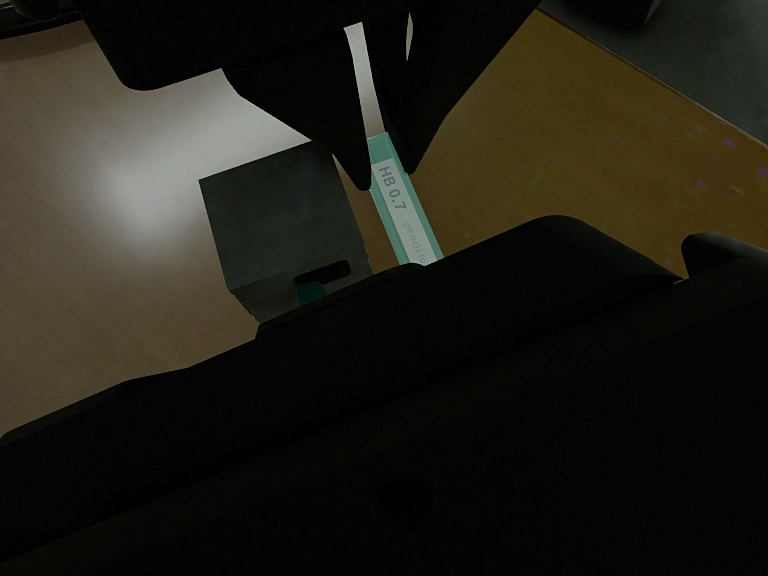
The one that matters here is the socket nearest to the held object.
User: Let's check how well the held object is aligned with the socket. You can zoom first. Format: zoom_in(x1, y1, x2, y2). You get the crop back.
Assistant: zoom_in(230, 210, 390, 370)
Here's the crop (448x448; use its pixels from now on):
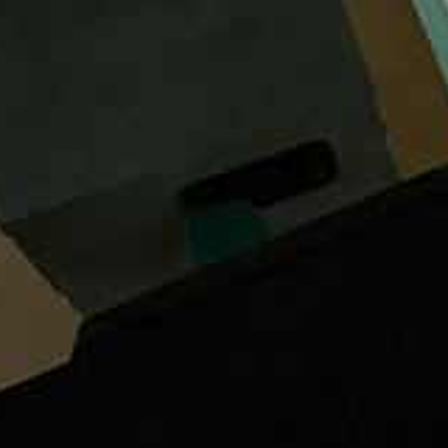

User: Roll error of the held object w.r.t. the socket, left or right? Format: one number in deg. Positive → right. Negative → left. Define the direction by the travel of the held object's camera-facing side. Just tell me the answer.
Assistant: +15

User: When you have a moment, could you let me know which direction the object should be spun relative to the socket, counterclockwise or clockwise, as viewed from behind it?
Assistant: Counterclockwise

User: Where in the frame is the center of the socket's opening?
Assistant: (258, 185)

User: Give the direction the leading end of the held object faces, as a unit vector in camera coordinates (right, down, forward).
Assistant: [-0.32, -0.87, 0.38]

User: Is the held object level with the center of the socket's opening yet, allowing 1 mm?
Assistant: Yes

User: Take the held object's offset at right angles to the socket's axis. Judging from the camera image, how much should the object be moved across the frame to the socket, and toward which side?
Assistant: 3.8 mm toward the right

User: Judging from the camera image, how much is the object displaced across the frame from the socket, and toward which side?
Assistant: 3.8 mm toward the left

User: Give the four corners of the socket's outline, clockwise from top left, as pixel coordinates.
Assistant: (168, 191), (327, 135), (343, 180), (194, 232)

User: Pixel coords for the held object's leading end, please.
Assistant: (217, 210)

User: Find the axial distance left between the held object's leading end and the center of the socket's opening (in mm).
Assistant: 0.3 mm

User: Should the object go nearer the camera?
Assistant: Yes

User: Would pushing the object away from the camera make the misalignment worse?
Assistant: Yes

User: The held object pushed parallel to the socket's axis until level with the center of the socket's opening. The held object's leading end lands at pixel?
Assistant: (216, 206)
